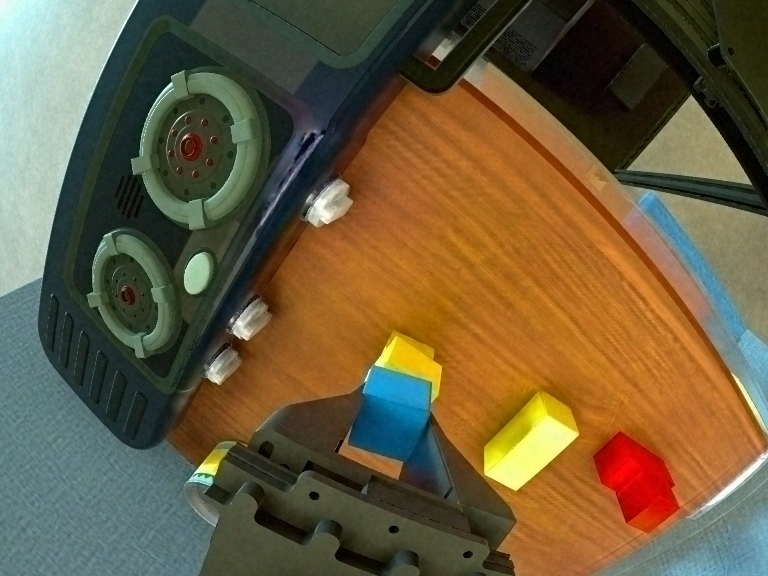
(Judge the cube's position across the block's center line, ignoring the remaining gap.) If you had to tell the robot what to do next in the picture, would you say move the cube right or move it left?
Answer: I'd say move it right.
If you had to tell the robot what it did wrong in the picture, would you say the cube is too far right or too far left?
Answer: I'd say it's too far left.
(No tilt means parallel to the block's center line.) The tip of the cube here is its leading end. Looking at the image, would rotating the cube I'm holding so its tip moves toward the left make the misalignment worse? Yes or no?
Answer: Yes
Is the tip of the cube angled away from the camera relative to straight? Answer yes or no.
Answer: yes
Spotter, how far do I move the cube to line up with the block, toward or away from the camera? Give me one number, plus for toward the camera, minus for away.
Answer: -1.7 mm
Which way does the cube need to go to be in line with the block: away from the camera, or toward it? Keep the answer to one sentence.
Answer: It needs to go away from the camera.
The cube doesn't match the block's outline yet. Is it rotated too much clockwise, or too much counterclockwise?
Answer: It's rotated too much counterclockwise.
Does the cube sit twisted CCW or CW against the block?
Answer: It sits twisted 19° CCW.
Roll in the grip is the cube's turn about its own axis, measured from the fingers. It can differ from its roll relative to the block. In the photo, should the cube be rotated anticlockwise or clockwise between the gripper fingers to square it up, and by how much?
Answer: It should be rotated 10° clockwise between the fingers.
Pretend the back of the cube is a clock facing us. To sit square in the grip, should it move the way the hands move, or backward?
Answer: It should move the way the hands move, 10°.
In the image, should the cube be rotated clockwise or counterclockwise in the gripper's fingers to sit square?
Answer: clockwise
